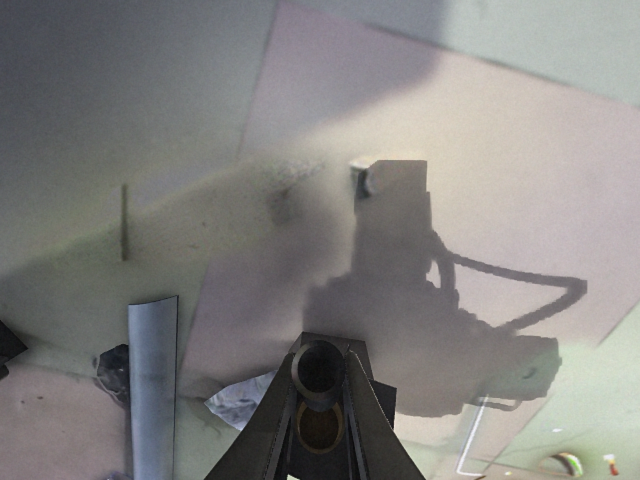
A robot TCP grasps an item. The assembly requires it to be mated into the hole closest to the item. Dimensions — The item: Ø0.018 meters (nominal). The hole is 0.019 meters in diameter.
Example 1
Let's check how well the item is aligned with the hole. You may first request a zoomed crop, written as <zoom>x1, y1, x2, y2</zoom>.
<zoom>250, 300, 410, 460</zoom>
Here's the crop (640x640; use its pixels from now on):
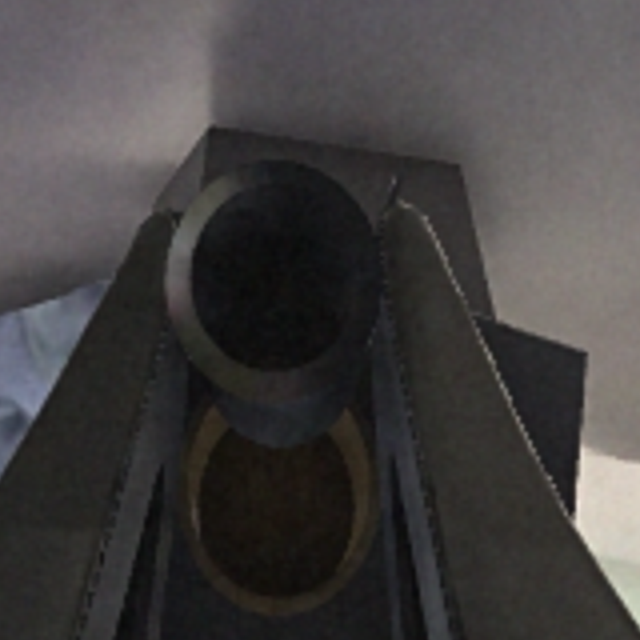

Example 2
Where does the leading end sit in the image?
(281, 347)

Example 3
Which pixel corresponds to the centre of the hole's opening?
(278, 476)

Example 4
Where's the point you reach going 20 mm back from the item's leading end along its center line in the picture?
(277, 310)

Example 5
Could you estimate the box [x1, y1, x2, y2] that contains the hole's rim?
[188, 370, 369, 598]

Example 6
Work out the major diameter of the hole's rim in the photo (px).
228

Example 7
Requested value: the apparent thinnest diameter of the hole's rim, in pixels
181

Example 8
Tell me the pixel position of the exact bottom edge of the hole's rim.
(278, 598)

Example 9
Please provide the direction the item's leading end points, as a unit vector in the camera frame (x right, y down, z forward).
[0.02, 0.65, 0.76]

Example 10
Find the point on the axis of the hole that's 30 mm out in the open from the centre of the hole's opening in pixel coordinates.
(284, 423)

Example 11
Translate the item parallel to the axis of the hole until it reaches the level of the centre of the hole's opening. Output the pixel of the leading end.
(281, 351)

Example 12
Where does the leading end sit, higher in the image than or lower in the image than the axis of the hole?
Higher

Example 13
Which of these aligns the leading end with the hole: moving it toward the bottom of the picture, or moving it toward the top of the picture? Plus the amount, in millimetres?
11.3 mm down

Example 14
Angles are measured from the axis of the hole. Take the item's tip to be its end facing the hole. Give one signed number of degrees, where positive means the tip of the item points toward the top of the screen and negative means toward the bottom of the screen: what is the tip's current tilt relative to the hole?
3

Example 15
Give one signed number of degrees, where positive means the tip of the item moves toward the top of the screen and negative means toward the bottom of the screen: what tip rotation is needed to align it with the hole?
-3
